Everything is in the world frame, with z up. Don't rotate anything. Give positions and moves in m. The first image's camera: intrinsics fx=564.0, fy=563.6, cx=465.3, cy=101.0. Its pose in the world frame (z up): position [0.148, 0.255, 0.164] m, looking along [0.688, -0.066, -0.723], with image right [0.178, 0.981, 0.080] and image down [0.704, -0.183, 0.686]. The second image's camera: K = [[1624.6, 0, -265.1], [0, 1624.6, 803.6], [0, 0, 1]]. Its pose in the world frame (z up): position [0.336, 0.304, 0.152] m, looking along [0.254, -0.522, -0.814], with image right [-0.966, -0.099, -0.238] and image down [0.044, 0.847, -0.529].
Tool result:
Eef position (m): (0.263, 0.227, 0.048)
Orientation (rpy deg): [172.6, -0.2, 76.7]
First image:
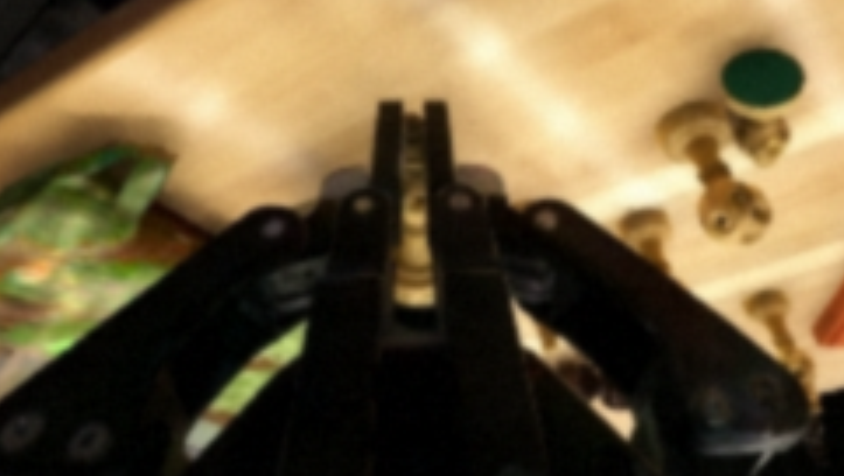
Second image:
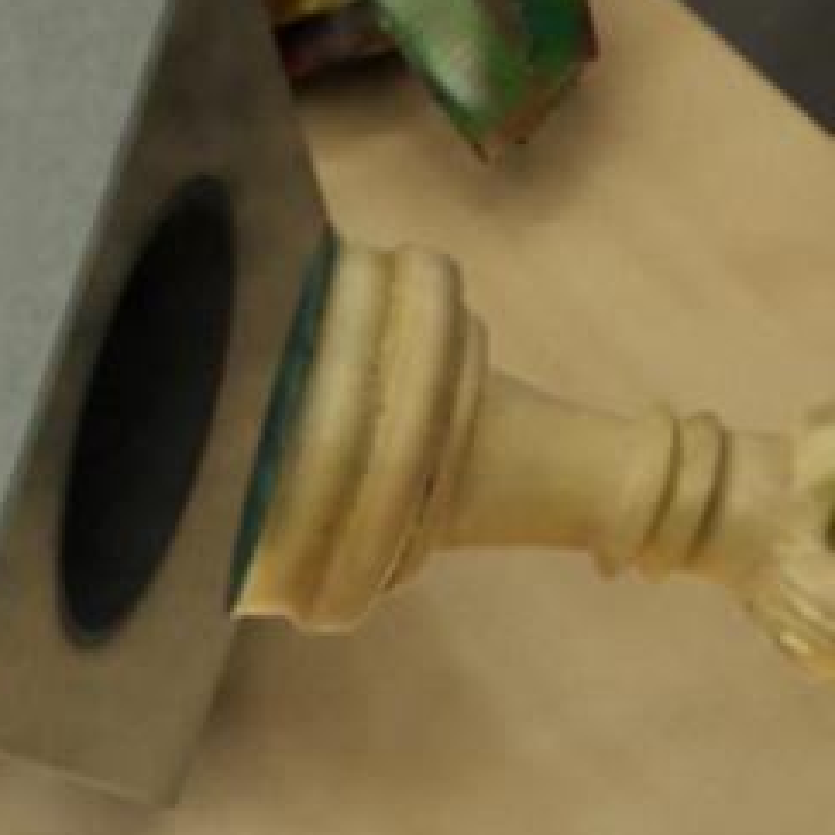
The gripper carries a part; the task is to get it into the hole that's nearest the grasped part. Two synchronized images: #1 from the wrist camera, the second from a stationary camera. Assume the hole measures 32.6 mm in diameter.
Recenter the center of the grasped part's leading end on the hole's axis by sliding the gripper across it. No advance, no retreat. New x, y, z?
(0.264, 0.229, 0.048)
